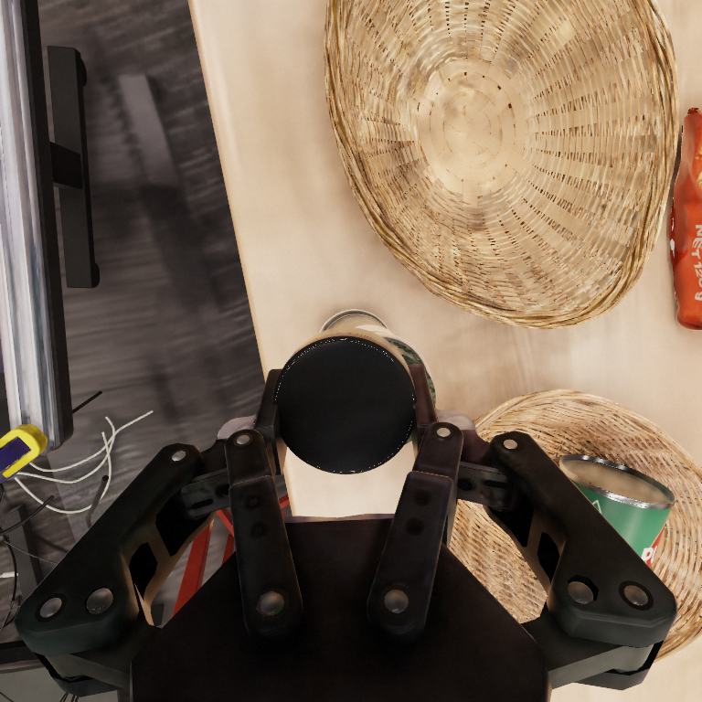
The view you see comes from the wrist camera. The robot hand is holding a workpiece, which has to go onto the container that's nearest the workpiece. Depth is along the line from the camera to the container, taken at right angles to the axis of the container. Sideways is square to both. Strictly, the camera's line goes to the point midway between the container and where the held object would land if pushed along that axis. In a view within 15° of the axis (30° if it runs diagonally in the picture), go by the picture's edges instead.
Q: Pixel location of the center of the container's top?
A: (386, 401)

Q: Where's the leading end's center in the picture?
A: (347, 391)

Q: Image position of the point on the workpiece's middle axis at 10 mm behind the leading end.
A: (345, 399)

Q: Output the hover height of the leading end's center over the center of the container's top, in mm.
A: 11.5

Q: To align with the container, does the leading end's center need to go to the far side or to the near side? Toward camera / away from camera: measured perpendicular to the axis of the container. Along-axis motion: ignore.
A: far side

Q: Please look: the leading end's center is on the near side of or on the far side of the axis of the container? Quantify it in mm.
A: 14.8 mm to the near side

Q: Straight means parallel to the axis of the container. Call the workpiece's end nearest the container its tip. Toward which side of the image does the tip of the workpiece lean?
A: Right

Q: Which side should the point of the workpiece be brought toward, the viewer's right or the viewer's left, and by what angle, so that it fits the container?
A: The viewer's left, 8°

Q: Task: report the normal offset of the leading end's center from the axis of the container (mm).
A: 19.3
